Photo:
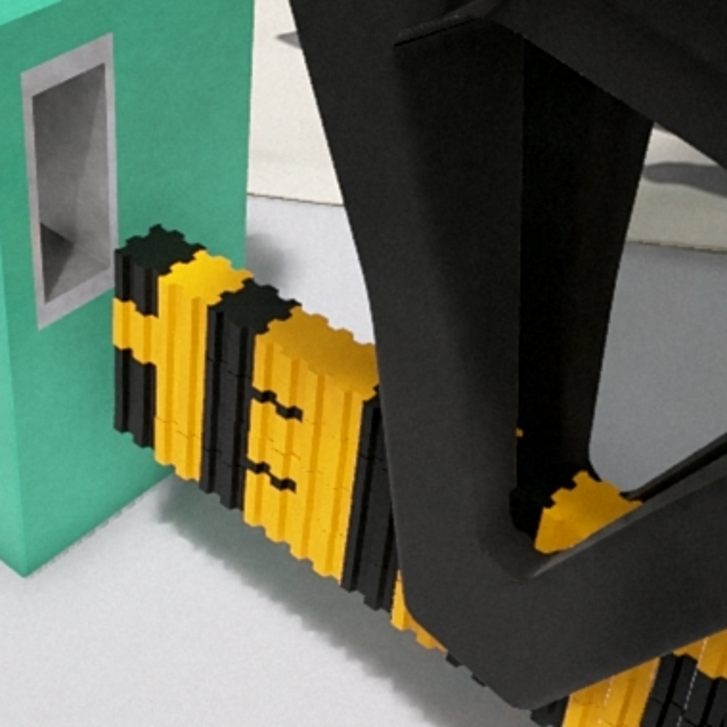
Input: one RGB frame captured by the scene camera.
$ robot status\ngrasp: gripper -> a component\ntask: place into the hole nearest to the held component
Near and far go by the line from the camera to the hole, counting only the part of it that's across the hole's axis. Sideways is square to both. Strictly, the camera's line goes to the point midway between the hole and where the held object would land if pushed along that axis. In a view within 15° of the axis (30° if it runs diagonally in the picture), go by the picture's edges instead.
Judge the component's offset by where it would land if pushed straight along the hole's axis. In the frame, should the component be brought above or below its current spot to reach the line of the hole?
Above

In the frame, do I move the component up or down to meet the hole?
up

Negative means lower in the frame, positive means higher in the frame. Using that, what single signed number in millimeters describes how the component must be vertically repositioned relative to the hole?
+9.0 mm

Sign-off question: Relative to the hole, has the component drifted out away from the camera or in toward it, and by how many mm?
Out away from the camera, 8.9 mm

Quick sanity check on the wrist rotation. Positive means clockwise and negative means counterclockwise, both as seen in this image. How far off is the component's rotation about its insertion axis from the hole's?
2°

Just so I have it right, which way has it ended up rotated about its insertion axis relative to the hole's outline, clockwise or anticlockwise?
Clockwise

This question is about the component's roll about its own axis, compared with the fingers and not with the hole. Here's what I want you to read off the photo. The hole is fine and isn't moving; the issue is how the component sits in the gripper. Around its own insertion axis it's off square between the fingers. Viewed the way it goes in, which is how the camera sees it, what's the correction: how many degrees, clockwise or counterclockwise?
5 degrees clockwise

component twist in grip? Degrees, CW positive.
-5°

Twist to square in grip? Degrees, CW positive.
+5°
